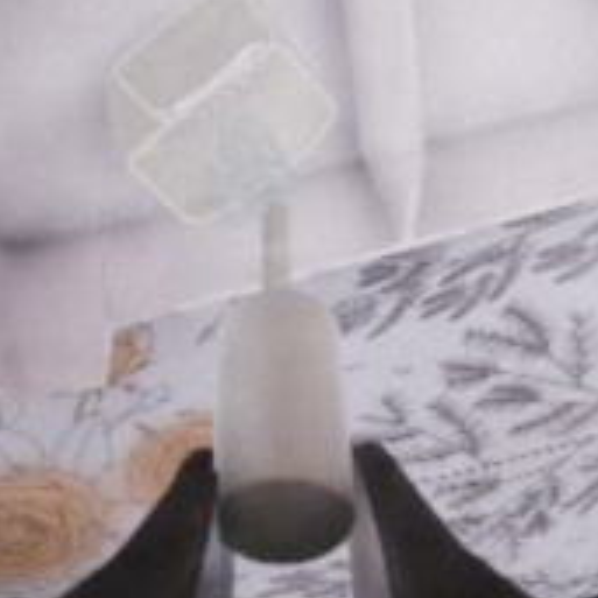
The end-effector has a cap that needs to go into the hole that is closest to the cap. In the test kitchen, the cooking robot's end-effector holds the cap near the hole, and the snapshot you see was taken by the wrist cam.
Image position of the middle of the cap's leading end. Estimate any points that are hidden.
(274, 205)
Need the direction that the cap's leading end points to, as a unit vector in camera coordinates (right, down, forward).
[-0.01, -0.63, 0.77]
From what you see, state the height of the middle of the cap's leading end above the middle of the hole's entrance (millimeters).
2 mm
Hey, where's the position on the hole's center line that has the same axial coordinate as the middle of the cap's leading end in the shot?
(264, 205)
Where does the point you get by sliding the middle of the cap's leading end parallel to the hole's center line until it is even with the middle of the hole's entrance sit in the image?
(271, 198)
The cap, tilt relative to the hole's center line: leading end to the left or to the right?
Right
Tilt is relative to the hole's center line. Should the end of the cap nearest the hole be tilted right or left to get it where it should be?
left
